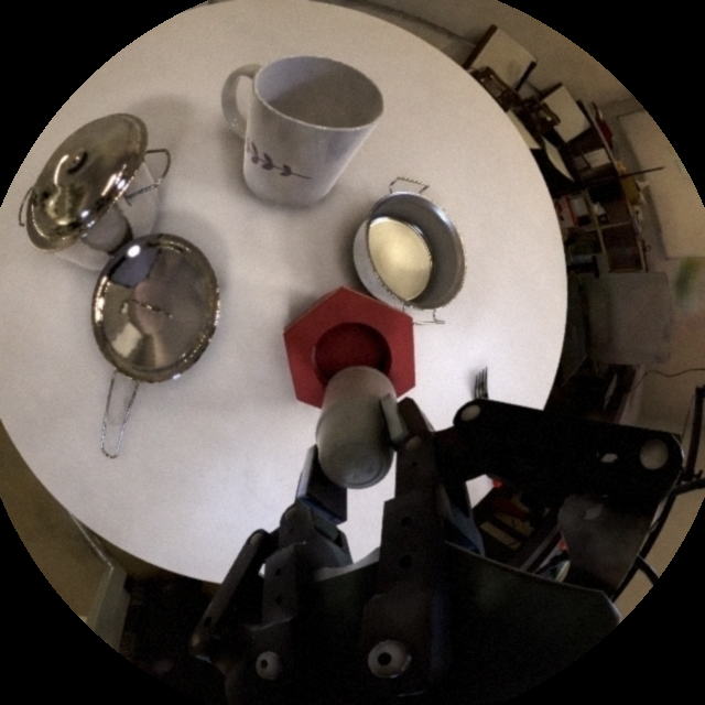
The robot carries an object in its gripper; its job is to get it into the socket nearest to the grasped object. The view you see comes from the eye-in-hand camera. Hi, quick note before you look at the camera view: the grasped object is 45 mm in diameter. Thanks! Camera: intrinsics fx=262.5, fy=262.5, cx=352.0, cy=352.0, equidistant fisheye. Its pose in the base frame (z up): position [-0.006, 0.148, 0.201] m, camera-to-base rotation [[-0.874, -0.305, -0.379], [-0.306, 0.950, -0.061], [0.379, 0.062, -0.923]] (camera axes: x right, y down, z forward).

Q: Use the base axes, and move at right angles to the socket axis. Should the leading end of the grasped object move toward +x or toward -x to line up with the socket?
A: +x

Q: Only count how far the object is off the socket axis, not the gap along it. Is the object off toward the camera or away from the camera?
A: away from the camera

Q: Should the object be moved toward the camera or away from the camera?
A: toward the camera

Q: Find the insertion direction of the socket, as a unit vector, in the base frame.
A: [-0.24, -0.35, -0.90]

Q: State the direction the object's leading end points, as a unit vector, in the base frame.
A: [-0.37, -0.23, -0.90]

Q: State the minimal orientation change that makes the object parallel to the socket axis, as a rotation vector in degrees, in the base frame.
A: [-6, -7, 4]

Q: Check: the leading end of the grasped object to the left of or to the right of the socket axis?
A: Right

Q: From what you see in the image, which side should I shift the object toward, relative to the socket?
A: The left

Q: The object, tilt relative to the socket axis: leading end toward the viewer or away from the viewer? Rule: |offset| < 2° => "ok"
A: Away

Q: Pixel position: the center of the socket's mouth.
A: [352, 361]

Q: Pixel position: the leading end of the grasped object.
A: [359, 400]

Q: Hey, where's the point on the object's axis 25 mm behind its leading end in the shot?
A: [358, 416]

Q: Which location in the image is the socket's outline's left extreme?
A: [312, 365]

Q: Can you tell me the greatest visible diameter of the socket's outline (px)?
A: 80

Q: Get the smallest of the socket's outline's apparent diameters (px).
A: 74

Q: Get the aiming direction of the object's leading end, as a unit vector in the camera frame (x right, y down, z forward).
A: [0.05, -0.16, 0.99]

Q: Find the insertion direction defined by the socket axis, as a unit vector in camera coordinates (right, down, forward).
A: [-0.02, -0.32, 0.95]

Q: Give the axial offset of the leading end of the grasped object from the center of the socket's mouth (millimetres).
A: 5.5

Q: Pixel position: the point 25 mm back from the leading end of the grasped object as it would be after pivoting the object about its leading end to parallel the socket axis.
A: [362, 422]

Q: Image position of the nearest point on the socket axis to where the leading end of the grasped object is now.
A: [352, 365]

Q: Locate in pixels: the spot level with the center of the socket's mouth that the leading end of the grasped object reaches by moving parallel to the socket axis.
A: [359, 396]

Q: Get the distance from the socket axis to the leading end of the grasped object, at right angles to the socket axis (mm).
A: 24.3
